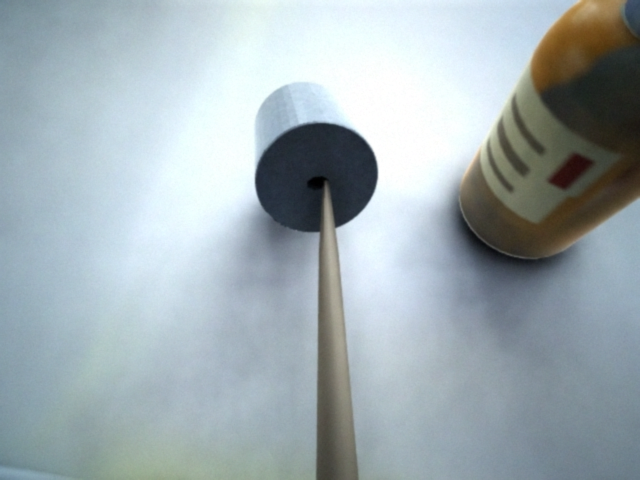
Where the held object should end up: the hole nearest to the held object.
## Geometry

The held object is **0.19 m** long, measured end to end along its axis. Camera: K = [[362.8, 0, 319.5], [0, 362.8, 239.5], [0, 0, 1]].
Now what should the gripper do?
Swing the held object's tail end 9 degrees right and 3 degrees closer to the camera, pivoting on its leading end. Shift the held object 2.6 mm left. Then slide it straight in.
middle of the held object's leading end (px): (326, 183)
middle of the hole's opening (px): (318, 183)
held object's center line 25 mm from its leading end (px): (327, 230)
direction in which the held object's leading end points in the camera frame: [-0.01, -0.68, 0.73]
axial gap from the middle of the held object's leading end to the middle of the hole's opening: 2.1 mm
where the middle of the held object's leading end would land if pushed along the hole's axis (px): (325, 180)
